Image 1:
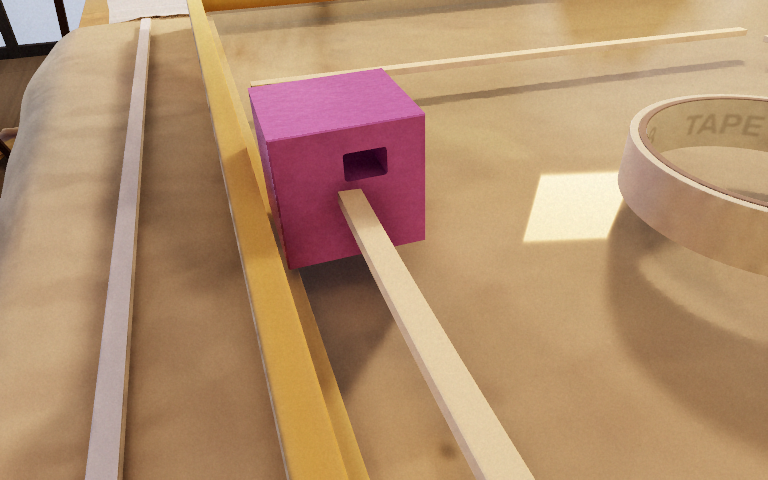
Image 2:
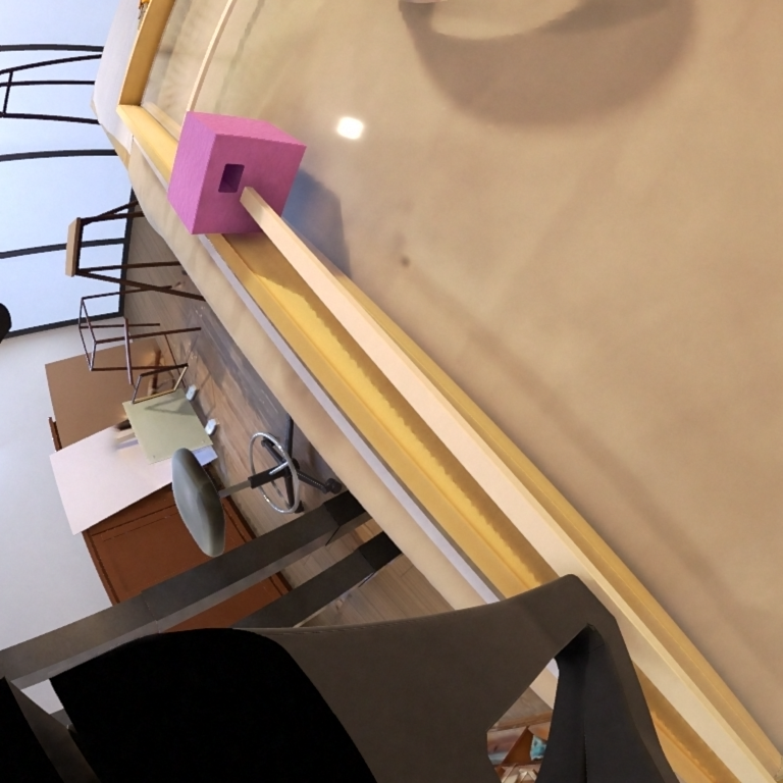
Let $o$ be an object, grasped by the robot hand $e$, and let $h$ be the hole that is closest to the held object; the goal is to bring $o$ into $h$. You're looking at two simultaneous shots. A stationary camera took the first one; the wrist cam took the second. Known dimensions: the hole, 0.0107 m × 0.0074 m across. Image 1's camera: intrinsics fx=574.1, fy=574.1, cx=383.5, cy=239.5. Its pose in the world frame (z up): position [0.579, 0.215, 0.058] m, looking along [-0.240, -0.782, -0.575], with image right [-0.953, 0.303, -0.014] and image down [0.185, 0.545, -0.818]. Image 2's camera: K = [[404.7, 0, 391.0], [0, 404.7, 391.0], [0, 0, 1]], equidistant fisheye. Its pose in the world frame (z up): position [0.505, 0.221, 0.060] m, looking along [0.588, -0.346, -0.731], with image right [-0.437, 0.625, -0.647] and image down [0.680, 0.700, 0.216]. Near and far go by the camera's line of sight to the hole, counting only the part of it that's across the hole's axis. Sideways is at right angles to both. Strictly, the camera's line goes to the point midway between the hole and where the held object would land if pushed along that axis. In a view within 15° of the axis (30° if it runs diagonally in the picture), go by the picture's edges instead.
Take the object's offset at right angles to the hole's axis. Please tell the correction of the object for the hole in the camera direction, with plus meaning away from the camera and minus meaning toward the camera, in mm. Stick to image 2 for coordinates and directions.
-8.2 mm

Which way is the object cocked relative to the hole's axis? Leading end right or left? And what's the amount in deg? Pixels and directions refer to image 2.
0.7° right

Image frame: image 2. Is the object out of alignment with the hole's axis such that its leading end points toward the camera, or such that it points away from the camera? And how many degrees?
2.8° away

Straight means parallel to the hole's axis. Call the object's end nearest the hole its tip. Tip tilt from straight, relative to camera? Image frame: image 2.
2.8° away from the camera.

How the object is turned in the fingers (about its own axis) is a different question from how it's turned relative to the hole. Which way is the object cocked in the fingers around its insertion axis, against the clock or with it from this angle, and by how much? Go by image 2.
Against the clock, 10.0°

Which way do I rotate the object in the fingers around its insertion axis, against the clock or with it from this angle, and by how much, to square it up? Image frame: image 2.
With the clock, 10.0°

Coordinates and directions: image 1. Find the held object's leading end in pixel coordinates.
(349, 195)

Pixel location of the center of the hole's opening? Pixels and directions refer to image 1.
(365, 164)

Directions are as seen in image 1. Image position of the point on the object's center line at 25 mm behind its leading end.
(382, 249)

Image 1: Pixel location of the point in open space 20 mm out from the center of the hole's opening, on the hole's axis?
(392, 206)

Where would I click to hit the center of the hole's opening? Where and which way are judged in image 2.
(231, 178)

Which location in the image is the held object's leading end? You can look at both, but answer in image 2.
(245, 194)

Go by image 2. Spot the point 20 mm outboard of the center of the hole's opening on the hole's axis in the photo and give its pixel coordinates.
(255, 201)

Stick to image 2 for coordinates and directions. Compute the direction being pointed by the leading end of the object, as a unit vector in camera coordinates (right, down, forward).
[-0.60, -0.70, 0.39]

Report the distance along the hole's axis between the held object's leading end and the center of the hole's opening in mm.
1.9 mm

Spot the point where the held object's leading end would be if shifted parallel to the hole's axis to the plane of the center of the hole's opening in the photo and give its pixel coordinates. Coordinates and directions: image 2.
(243, 192)

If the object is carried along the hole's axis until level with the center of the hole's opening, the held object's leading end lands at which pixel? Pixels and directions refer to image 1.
(347, 192)
